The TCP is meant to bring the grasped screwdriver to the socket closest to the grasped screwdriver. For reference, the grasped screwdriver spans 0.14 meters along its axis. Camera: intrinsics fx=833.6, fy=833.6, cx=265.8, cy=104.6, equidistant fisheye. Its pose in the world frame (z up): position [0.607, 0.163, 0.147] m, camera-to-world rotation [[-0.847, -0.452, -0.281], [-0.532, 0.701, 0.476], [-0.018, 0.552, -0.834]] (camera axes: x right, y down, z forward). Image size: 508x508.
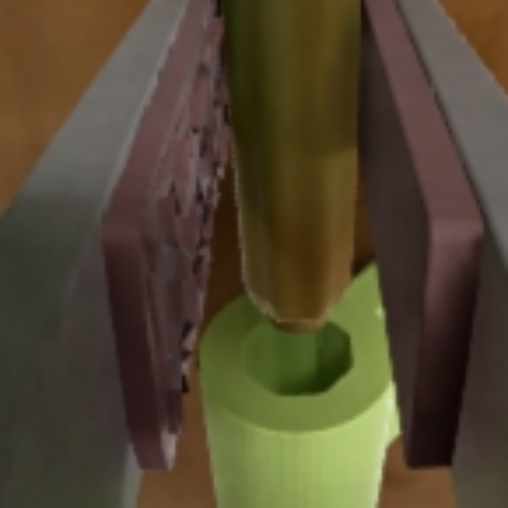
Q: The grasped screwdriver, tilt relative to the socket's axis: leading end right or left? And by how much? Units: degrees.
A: right, 1°

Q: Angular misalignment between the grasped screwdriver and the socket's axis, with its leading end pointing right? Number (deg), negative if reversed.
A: +1

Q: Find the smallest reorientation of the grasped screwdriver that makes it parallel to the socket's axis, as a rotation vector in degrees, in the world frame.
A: [1, 1, -1]

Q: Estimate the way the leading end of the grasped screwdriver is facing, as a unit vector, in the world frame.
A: [-0.56, 0.83, -0.02]

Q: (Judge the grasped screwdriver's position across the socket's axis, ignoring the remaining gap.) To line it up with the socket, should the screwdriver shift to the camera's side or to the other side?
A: the camera's side
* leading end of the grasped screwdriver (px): (297, 313)
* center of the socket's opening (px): (297, 352)
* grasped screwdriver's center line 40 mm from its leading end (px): (293, 79)
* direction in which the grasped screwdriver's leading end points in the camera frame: [0.04, 0.82, 0.57]
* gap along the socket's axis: 7 mm
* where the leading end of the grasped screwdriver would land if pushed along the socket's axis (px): (297, 343)
